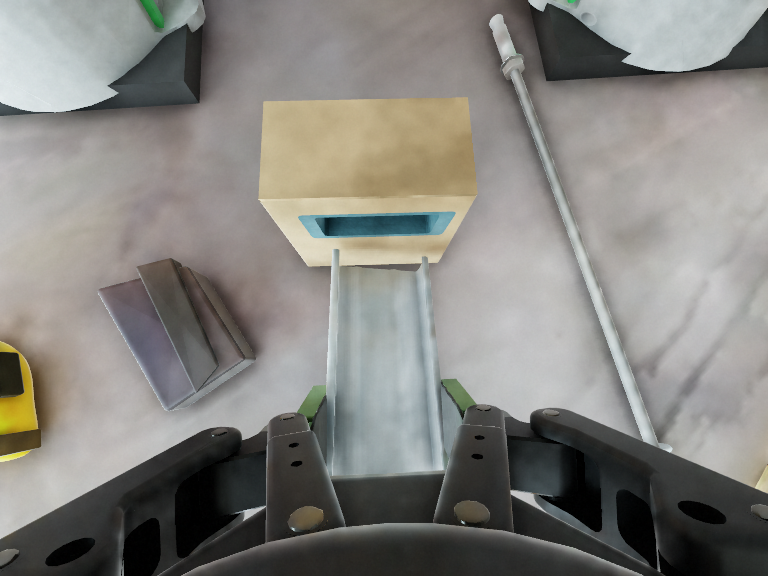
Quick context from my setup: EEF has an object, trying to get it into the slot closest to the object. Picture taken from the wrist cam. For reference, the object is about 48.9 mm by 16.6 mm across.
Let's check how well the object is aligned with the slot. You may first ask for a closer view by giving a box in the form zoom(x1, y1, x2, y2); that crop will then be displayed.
zoom(190, 120, 600, 530)
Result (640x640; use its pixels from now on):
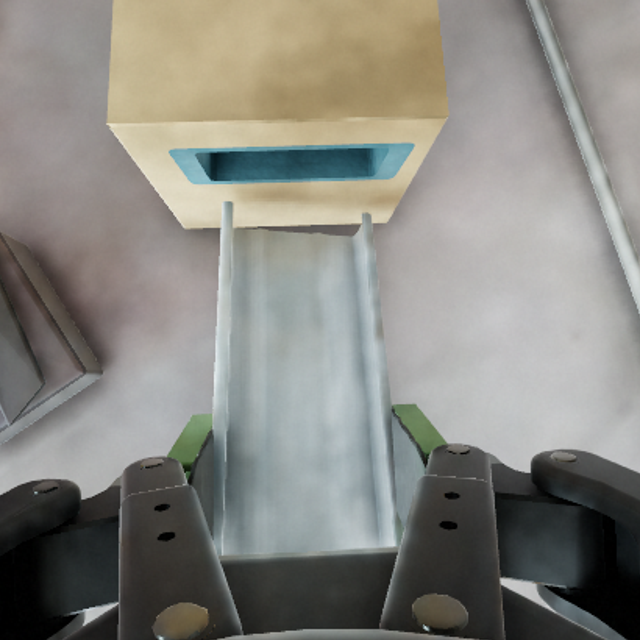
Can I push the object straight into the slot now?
Not yet. Tilt the object's rear end 14 deg to the far side, pivoting on its leading end. Roll it 11 deg counterclockwise, as seen from its rear end. Move the object 24 mm to the near side. Then slide it straight in.
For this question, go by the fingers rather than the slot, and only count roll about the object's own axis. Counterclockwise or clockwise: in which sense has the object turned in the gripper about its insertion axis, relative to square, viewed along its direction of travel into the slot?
Clockwise
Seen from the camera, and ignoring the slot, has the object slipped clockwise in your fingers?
Yes
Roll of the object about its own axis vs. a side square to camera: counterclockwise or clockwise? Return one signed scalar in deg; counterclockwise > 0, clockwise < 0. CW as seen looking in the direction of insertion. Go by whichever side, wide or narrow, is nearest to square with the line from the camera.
-12
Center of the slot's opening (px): [292, 165]
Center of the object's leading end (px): [294, 220]
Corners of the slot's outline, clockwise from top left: [194, 152], [389, 147], [377, 176], [207, 181]
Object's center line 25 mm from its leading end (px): [296, 289]
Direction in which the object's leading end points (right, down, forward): [-0.03, -0.89, 0.45]
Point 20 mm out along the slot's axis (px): [294, 231]
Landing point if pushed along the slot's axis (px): [294, 194]
